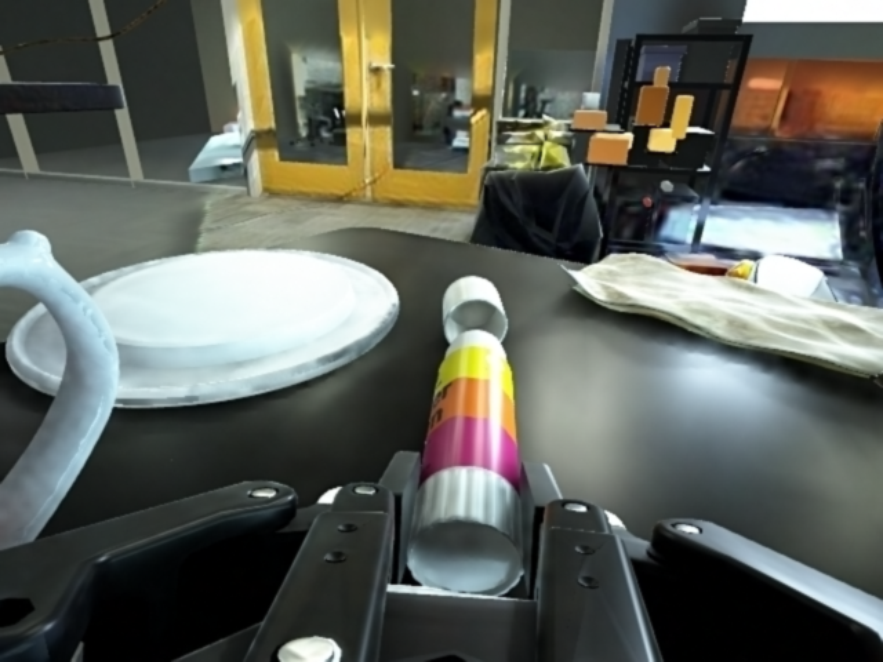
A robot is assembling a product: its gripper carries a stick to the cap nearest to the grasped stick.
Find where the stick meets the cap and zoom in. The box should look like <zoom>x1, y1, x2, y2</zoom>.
<zoom>340, 230, 630, 520</zoom>
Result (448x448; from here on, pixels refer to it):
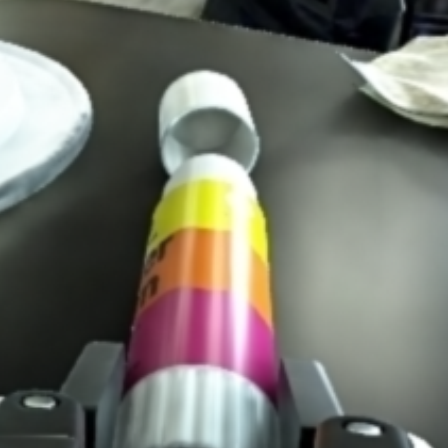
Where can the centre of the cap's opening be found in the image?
(209, 149)
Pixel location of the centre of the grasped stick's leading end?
(210, 191)
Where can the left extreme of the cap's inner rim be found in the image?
(164, 157)
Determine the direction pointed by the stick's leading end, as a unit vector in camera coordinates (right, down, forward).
[0.09, -0.44, 0.89]
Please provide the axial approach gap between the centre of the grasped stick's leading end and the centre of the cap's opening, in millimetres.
24.0
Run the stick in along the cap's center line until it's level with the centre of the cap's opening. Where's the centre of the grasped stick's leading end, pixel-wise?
(203, 154)
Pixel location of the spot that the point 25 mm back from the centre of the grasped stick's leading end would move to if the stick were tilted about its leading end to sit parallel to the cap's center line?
(218, 239)
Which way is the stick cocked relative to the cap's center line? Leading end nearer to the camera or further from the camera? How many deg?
1° further
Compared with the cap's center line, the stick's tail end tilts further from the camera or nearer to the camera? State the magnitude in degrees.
1° nearer
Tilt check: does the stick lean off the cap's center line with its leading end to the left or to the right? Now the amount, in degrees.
6° right
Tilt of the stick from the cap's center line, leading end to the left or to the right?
Right
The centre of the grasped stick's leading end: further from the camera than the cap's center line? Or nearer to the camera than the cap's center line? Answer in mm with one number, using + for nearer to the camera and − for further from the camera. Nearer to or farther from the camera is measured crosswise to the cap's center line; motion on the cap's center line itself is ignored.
-1.3
